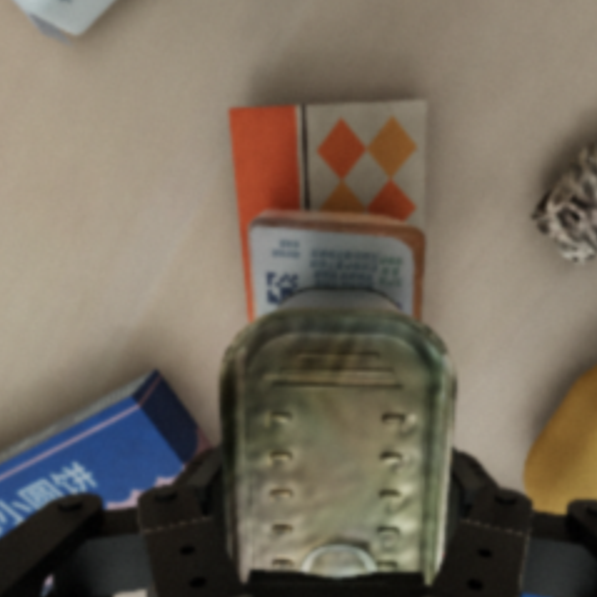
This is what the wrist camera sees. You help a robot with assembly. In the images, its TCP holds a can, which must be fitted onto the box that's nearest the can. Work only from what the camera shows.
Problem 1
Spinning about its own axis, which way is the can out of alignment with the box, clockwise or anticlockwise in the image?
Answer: It's out clockwise.
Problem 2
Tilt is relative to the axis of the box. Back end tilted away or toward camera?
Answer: toward
